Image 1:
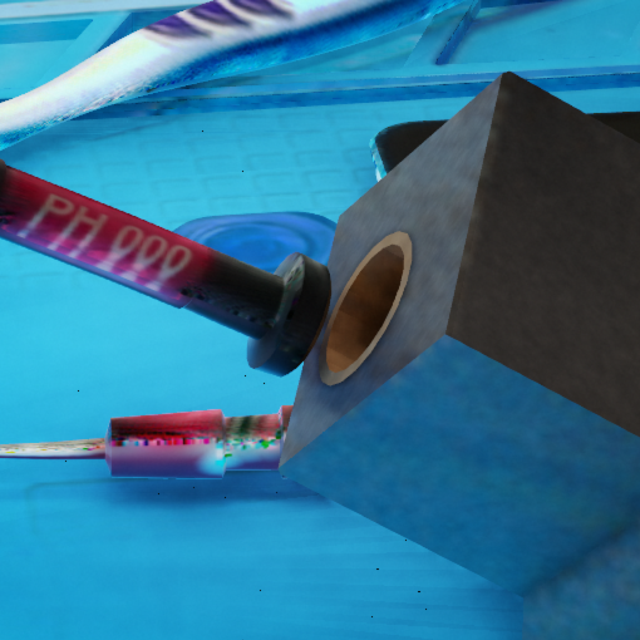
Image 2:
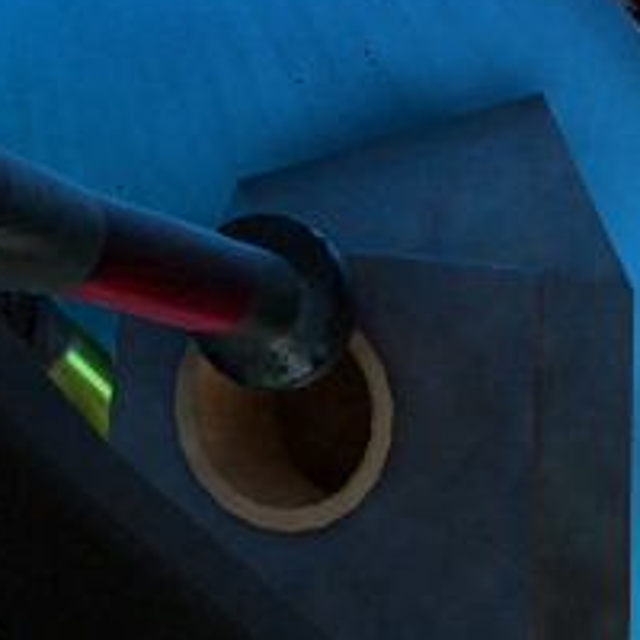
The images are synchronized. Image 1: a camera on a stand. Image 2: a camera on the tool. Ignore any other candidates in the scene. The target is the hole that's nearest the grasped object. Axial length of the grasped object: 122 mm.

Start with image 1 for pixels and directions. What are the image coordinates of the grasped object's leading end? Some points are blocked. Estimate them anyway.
[307, 323]

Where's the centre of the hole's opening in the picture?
[364, 308]

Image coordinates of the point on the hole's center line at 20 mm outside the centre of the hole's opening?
[219, 231]

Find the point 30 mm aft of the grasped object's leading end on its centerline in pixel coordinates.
[80, 229]

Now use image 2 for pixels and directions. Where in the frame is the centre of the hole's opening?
[280, 407]

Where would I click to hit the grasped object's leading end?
[283, 304]

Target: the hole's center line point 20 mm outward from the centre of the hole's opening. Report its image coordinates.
[193, 405]

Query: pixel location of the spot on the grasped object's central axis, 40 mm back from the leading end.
[64, 242]

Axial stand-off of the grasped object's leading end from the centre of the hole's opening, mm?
3 mm

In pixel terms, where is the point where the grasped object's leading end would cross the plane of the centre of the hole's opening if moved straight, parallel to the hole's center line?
[295, 306]

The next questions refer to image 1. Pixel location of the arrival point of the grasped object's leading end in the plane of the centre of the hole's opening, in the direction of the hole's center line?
[328, 334]

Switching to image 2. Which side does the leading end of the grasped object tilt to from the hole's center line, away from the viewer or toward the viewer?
toward

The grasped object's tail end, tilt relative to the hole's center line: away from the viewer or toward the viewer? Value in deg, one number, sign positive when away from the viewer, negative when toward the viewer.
3

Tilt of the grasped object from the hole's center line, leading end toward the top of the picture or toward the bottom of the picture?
down

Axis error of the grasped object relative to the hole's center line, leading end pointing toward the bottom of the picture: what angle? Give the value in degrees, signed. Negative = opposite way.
4

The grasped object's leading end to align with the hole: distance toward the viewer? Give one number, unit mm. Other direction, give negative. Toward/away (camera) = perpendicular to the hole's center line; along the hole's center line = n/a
-1

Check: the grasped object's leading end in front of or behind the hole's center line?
in front
